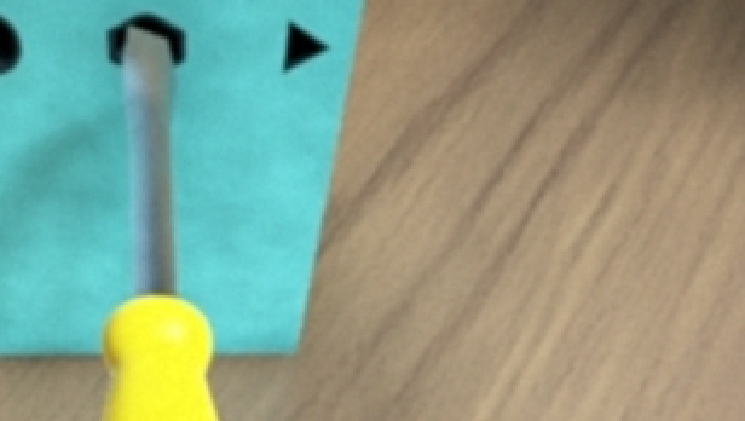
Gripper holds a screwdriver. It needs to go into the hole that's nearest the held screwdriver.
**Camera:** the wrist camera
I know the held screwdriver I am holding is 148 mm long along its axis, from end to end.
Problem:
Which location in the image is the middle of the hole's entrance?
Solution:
(146, 45)
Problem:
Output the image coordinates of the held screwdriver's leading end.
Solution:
(147, 35)
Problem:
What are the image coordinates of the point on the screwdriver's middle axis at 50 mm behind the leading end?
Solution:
(155, 363)
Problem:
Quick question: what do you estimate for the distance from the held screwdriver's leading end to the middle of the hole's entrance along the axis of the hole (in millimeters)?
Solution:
8.4 mm
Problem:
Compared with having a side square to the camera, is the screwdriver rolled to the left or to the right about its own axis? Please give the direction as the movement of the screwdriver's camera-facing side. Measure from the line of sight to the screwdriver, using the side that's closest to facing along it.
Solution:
Right
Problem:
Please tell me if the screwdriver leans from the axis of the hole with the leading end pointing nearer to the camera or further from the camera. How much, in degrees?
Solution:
Nearer, 2 degrees
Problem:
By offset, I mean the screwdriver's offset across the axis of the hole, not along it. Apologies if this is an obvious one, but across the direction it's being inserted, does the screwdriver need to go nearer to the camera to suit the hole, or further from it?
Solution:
further
